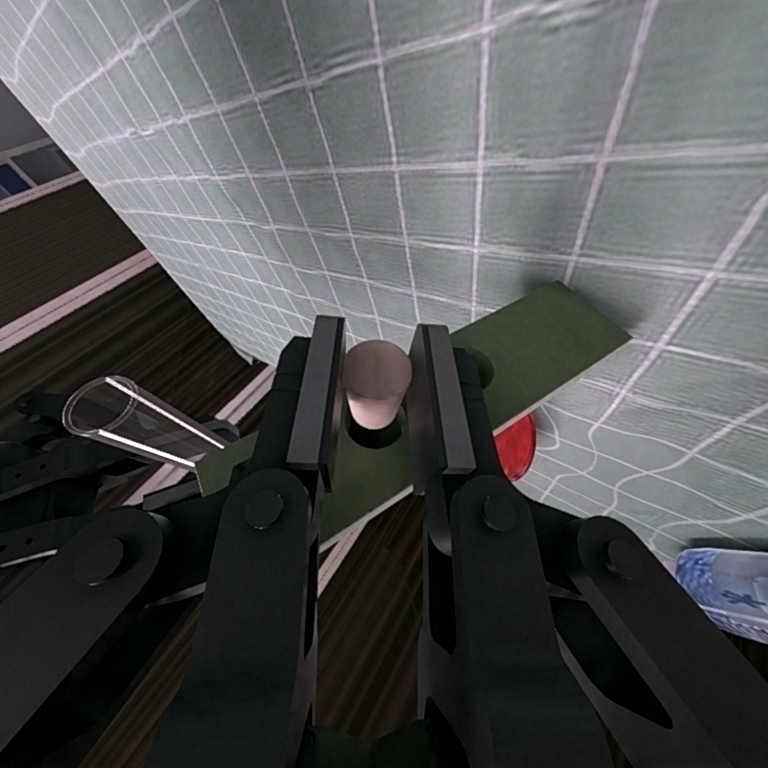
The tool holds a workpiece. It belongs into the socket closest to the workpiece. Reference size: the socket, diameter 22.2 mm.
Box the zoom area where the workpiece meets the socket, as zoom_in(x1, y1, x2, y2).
zoom_in(280, 340, 420, 480)
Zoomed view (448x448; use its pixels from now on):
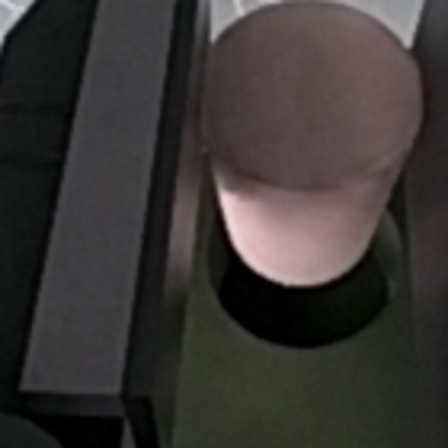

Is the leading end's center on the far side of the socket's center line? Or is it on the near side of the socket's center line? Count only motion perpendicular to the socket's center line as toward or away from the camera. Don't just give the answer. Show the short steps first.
Leading end at [301, 218], socket at [304, 252]
Gap along the axis ≈ 5.3 mm
Pushed straight in, it lands at [301, 237]
Its miss has a component of 14.9 px to the far side
Scale that way ≈ 8.11 px/mm
Offset = 14.9 / 8.11 = 1.8 mm
Final answer: Far side
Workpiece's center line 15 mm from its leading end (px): [305, 153]
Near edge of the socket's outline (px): [305, 348]
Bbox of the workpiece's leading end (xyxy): [228, 155, 372, 287]
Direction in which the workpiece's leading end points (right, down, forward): [-0.06, 0.49, 0.87]
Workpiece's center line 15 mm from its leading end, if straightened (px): [300, 153]
